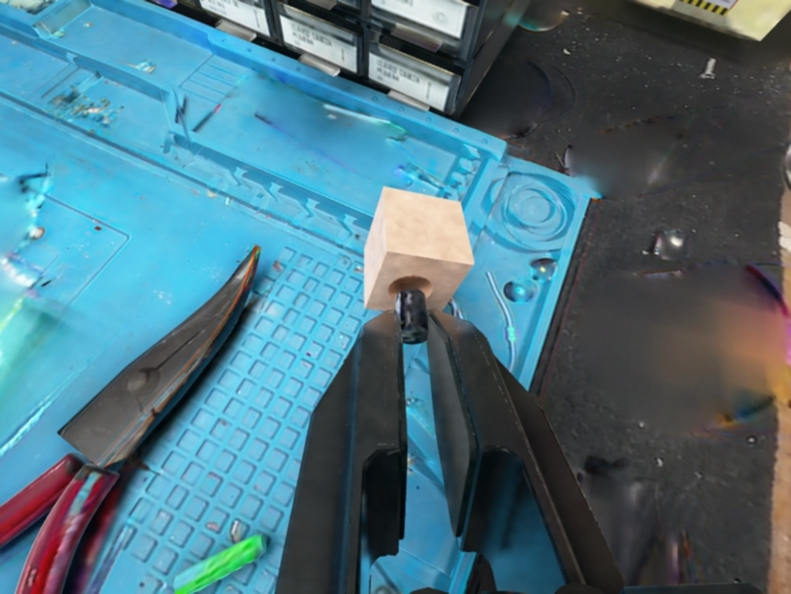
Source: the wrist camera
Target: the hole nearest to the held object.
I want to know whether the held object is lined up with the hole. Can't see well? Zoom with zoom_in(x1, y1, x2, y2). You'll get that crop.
zoom_in(350, 260, 450, 360)
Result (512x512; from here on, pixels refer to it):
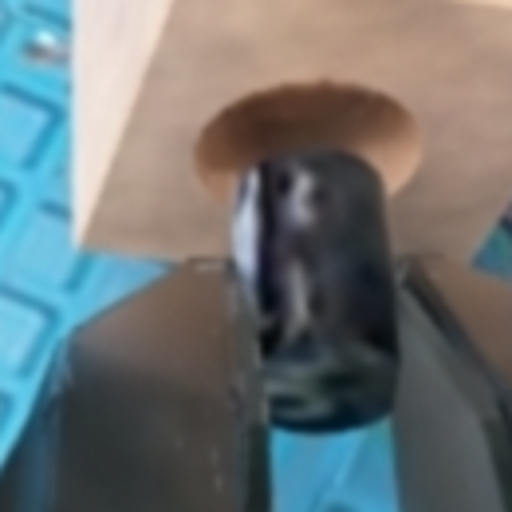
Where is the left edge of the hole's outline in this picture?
(193, 165)
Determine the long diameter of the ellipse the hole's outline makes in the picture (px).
229
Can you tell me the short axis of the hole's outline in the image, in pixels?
138
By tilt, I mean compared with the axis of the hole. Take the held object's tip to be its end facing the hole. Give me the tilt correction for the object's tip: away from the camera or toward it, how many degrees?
Toward the camera, 3°
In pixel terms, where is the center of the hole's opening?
(308, 154)
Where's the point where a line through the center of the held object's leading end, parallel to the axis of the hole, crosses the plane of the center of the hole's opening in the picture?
(305, 155)
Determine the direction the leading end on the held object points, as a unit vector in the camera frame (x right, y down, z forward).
[-0.04, -0.77, 0.63]
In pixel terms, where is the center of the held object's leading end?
(309, 199)
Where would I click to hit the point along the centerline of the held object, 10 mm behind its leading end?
(322, 350)
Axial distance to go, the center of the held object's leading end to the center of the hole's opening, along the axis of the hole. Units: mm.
3 mm
